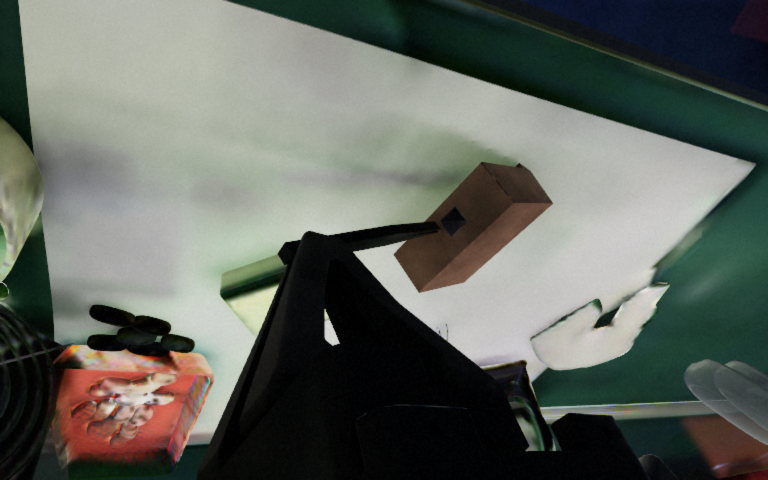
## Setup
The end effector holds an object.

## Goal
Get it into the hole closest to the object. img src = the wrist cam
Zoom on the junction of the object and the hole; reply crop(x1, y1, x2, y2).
crop(390, 160, 500, 270)
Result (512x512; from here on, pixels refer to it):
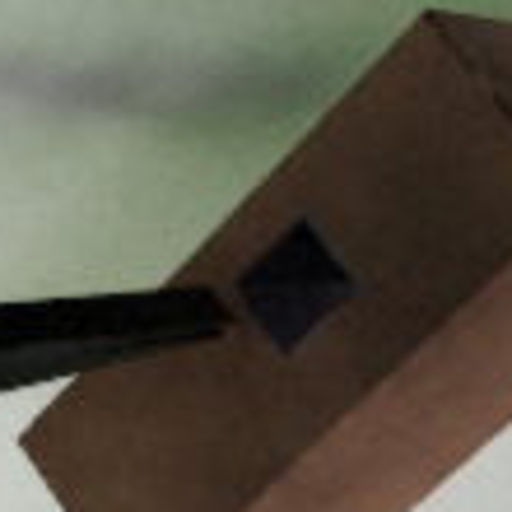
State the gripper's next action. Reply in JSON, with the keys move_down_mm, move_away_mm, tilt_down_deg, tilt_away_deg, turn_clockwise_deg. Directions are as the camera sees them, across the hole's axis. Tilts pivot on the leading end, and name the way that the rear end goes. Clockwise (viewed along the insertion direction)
{"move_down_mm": -2.2, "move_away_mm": -8.5, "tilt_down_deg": -4, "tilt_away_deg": 1, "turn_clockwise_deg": 1}
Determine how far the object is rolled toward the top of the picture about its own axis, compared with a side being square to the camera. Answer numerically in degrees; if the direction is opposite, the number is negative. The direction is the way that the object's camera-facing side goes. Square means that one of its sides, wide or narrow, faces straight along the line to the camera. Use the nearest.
32.4
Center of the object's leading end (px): x=214, y=311
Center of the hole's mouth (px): x=294, y=286
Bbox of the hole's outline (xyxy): [235, 216, 355, 355]
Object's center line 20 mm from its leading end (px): x=101, y=331
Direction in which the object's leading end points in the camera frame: [0.62, -0.12, 0.78]
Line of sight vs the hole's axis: 31.3°
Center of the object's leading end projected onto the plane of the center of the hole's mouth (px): x=223, y=311
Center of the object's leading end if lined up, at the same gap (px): x=285, y=286
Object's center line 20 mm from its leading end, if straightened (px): x=98, y=317
